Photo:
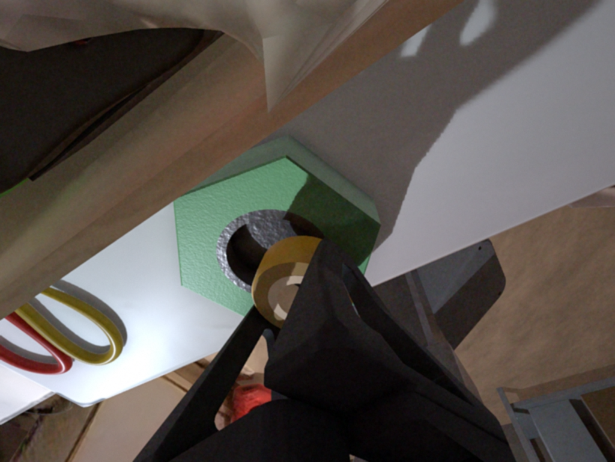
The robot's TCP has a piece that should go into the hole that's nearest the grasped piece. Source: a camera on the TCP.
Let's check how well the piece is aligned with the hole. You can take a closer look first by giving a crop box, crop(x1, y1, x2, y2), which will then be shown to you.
crop(190, 160, 440, 410)
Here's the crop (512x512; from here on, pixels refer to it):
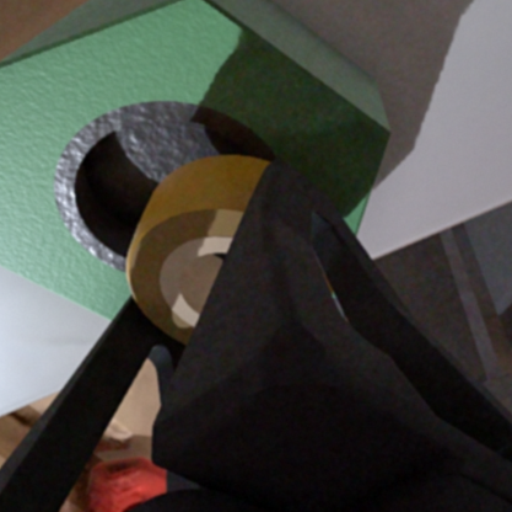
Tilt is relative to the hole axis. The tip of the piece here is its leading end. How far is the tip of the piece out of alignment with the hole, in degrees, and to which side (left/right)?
8 degrees, right
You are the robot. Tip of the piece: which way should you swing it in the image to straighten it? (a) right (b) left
b
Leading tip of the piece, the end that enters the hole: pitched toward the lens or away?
Away
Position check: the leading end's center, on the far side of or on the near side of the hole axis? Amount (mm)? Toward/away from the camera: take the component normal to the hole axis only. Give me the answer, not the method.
far side, 2.6 mm
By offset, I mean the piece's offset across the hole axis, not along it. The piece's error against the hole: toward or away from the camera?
Away
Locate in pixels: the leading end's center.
(239, 231)
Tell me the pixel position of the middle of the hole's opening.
(171, 200)
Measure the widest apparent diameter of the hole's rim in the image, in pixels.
196 px
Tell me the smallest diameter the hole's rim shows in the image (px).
150 px
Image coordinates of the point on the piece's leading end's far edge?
(231, 298)
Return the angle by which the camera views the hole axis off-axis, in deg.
40 degrees
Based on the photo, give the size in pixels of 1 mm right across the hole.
4.4
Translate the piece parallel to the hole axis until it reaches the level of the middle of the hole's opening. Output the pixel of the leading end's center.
(240, 214)
